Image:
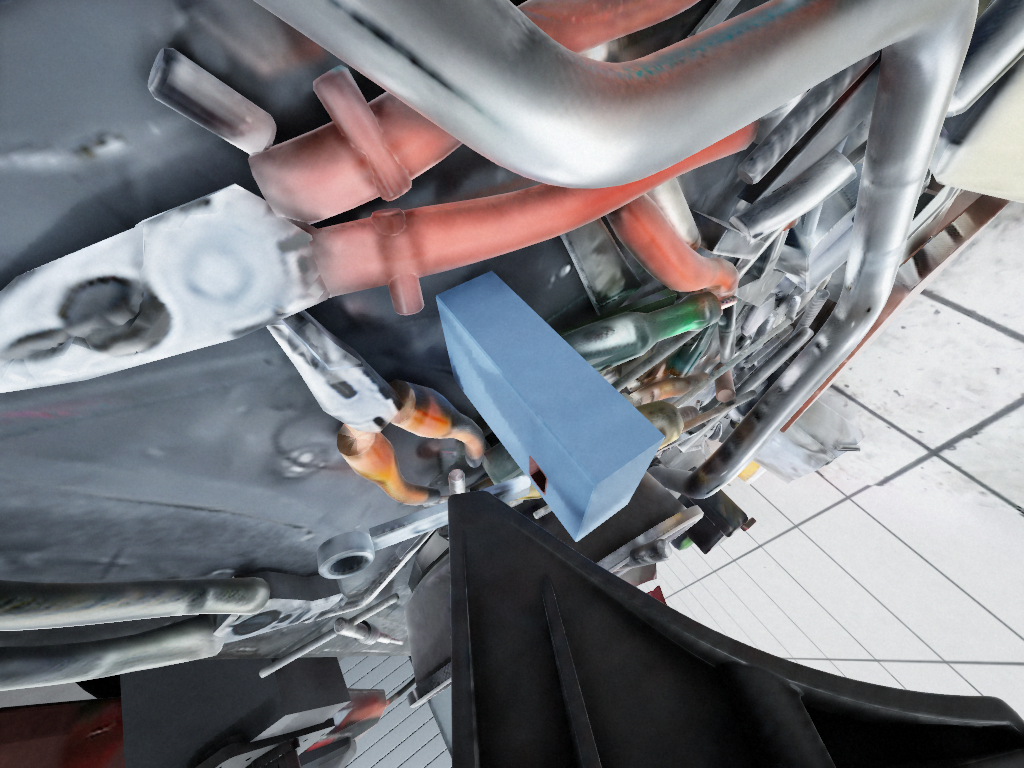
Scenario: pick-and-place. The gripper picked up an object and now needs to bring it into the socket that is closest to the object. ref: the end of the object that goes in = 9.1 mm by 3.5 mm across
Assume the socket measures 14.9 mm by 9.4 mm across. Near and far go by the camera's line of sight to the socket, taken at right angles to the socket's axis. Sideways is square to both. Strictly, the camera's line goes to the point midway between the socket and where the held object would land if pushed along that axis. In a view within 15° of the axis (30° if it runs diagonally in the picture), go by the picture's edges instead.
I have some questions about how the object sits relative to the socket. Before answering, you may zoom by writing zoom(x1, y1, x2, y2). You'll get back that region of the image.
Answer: zoom(470, 430, 570, 530)
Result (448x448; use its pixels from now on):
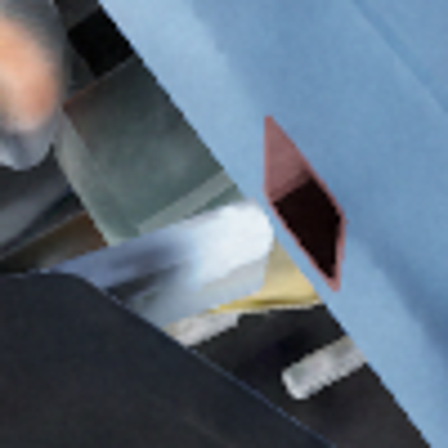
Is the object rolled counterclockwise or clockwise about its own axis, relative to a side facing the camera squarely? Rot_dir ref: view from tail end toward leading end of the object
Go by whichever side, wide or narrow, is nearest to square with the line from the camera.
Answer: Counterclockwise
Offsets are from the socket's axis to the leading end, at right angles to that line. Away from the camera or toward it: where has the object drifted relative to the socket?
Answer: Toward it
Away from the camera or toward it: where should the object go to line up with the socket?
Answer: Away from it
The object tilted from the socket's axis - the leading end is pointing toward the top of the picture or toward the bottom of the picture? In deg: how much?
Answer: Down, 12.6 degrees
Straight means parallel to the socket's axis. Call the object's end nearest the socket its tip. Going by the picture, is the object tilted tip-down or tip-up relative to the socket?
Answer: tip-down
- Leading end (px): (256, 244)
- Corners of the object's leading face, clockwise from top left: (252, 192), (272, 230), (261, 295), (241, 257)
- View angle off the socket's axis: 74.8 degrees
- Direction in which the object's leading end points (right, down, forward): [0.91, -0.24, 0.33]
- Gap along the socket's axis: 6.7 mm
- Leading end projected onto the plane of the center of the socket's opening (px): (328, 197)
